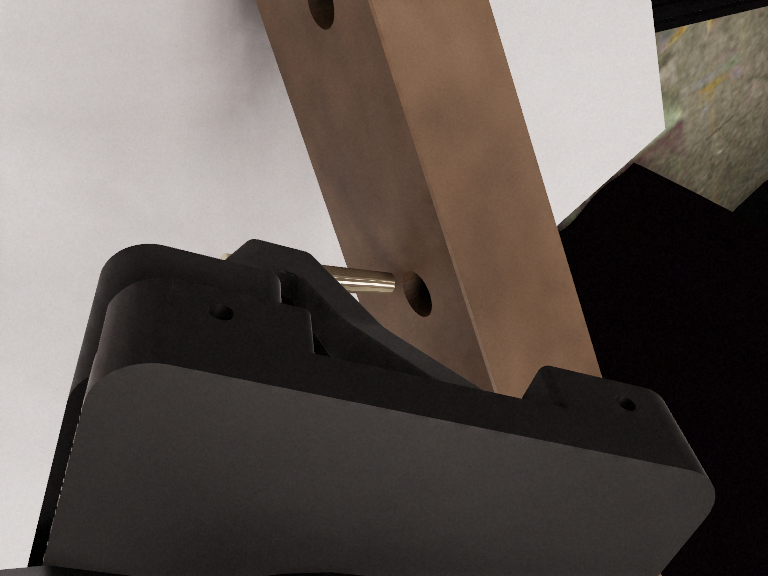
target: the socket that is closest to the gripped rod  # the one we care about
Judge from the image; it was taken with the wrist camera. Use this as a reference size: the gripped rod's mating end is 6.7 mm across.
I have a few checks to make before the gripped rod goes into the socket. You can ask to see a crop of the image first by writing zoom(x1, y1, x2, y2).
zoom(320, 190, 480, 350)
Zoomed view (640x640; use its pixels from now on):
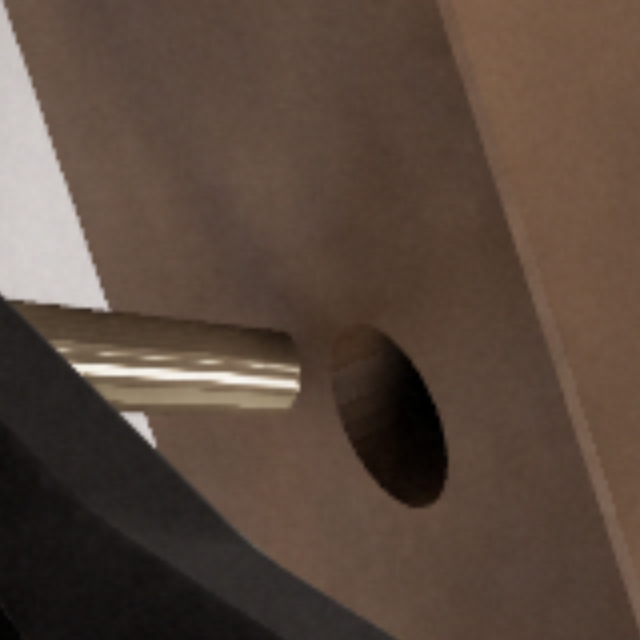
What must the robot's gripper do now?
Tilt the gripped rod's back end 24 degrees toward the bottom of the picture and 6 degrees to the far side, pivoting on its leading end. Move the gripped rod 4.6 mm toward the bottom of the picture and 6.3 mm to the near side. Then guide it straight in.
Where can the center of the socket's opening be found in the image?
[387, 416]
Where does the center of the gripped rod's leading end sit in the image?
[282, 374]
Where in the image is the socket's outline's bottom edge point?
[427, 507]
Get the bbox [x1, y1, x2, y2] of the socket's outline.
[330, 323, 447, 507]
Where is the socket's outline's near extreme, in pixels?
[432, 397]
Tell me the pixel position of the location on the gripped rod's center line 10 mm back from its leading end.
[127, 363]
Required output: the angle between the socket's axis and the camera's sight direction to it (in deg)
62
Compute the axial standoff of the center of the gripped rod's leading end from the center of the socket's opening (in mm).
2.0
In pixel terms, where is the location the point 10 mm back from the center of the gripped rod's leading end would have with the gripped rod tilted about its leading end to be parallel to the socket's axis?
[136, 436]
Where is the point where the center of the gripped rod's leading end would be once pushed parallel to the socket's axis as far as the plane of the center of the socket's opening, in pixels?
[309, 362]
